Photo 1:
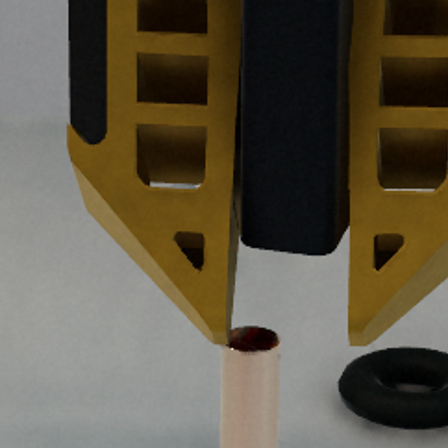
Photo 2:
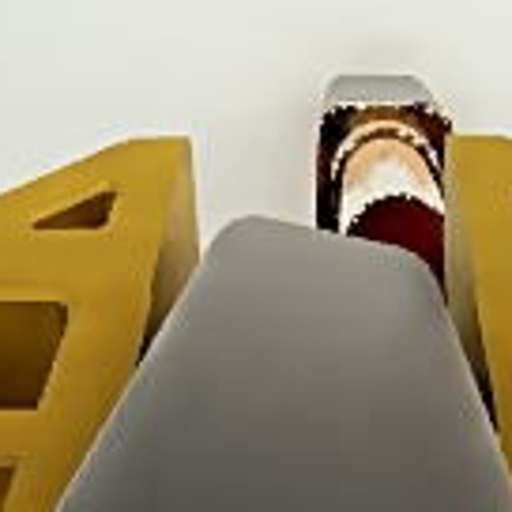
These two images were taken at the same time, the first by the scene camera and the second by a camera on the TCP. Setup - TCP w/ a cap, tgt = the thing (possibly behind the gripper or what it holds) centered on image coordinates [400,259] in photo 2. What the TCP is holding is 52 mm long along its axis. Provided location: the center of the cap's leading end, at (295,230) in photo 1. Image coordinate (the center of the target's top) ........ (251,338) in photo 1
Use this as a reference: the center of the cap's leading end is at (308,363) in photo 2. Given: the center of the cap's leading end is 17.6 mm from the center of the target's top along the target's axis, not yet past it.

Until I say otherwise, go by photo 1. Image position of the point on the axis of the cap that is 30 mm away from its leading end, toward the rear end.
(297,52)
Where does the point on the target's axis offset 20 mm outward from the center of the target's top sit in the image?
(253,221)
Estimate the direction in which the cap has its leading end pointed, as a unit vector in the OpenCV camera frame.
[0.00, 0.87, 0.48]
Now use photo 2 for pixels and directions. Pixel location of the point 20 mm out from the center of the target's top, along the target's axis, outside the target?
(413,332)
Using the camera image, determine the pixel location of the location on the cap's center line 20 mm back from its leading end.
(298,481)
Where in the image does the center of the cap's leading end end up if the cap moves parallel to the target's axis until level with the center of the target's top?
(316,293)
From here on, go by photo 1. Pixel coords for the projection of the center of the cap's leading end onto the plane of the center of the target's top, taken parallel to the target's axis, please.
(293,334)
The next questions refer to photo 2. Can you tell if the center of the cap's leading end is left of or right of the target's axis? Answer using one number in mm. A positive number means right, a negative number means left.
-6.3
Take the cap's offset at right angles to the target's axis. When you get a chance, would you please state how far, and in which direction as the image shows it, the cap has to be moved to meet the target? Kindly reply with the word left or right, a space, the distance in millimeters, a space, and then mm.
right 6.3 mm
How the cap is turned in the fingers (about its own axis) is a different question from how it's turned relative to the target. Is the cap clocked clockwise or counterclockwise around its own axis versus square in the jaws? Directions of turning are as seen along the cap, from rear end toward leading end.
clockwise
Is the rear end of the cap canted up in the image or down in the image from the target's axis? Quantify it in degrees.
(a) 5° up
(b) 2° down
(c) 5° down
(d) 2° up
d
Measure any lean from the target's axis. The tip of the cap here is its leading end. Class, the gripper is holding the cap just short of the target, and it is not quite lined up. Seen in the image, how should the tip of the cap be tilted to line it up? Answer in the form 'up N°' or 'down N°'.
up 2°
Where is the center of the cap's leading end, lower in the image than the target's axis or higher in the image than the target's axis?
lower
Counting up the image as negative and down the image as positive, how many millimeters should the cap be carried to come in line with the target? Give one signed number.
-2.3 mm
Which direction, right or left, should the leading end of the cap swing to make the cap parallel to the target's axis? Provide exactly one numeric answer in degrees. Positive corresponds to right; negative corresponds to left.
1
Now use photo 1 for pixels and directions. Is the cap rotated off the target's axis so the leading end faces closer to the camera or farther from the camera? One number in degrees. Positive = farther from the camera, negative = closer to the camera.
2
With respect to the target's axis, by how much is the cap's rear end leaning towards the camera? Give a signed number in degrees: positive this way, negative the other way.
2
